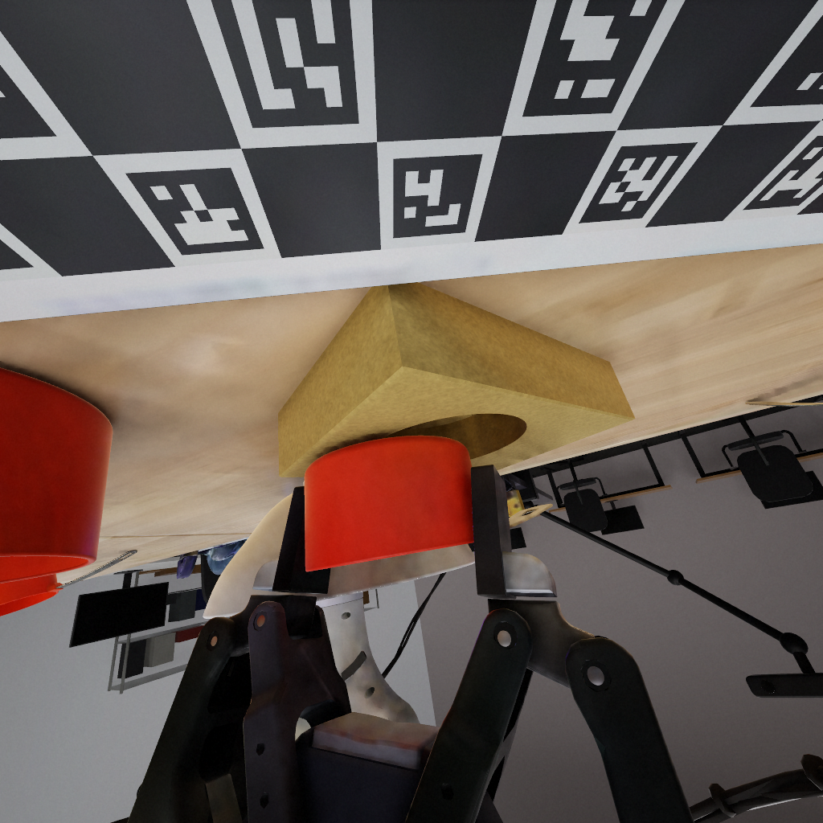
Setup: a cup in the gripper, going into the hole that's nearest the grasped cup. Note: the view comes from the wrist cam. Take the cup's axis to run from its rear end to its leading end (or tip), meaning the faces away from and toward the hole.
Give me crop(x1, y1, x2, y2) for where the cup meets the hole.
crop(190, 190, 700, 700)
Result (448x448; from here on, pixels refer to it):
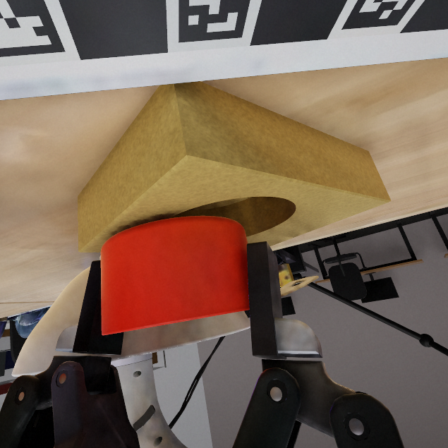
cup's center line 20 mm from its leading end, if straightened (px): (180, 285)
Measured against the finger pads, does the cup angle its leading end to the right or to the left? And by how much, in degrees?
7° left
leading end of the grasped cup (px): (173, 238)
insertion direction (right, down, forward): [-0.16, -0.91, 0.38]
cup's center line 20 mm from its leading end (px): (180, 285)
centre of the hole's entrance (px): (223, 225)
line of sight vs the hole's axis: 74°
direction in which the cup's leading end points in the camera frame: [-0.16, -0.91, 0.38]
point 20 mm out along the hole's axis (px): (233, 271)
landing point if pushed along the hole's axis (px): (173, 233)
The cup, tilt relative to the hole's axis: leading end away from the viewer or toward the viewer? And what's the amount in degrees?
0°
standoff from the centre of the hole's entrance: 2.0 mm
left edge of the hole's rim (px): (153, 238)
